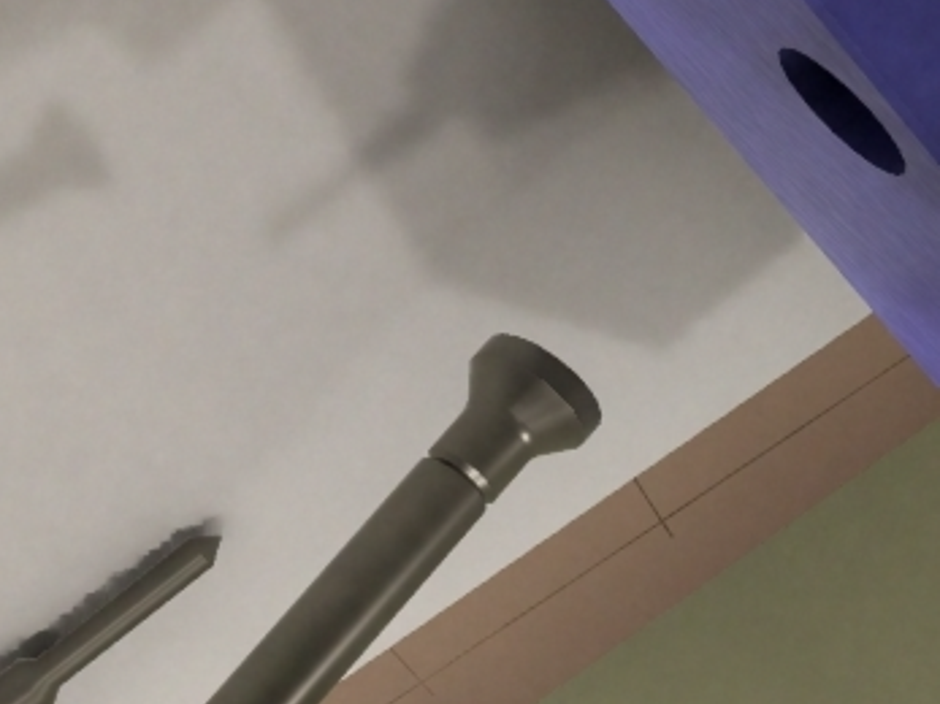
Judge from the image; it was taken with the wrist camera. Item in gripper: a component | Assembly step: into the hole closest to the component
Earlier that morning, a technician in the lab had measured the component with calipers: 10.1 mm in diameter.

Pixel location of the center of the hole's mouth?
(840, 111)
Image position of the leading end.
(546, 377)
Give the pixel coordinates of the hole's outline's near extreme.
(857, 96)
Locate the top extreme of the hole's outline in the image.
(779, 49)
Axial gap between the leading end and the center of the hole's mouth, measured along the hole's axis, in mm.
25.3 mm
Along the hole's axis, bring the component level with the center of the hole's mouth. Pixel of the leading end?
(838, 134)
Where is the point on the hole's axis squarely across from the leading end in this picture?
(536, 366)
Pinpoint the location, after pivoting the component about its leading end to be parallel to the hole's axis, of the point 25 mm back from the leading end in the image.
(292, 589)
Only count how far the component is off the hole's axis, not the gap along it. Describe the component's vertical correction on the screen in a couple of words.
Move it up
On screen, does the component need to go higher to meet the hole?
Yes
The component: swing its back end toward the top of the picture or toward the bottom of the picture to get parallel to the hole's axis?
up
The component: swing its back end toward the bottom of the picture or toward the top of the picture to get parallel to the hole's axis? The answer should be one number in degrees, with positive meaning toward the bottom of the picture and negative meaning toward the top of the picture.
-8
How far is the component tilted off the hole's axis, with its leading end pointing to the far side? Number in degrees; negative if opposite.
24
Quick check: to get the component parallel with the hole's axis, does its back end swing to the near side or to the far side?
far side
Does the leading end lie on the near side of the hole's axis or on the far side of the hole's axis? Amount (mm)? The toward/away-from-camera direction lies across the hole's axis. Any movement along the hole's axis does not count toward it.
far side, 5.1 mm
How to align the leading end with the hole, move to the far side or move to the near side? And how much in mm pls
near side, 5.1 mm
